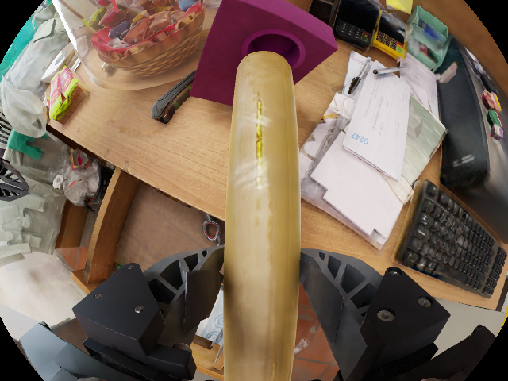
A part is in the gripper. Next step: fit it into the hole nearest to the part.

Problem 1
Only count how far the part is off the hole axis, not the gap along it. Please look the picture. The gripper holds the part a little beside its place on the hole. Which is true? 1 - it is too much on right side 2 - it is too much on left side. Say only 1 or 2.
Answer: 2
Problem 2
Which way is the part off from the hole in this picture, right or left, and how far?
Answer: Left, 6.8 mm
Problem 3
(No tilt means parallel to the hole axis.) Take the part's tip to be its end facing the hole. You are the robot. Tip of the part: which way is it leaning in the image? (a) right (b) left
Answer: b
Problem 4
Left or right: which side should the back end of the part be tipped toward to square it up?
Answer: Left
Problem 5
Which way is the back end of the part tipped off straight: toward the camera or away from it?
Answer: The back end is tipped toward the camera.
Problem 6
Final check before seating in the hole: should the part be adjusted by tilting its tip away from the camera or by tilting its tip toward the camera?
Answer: It should be adjusted by tilting its tip 3.0° toward the camera.
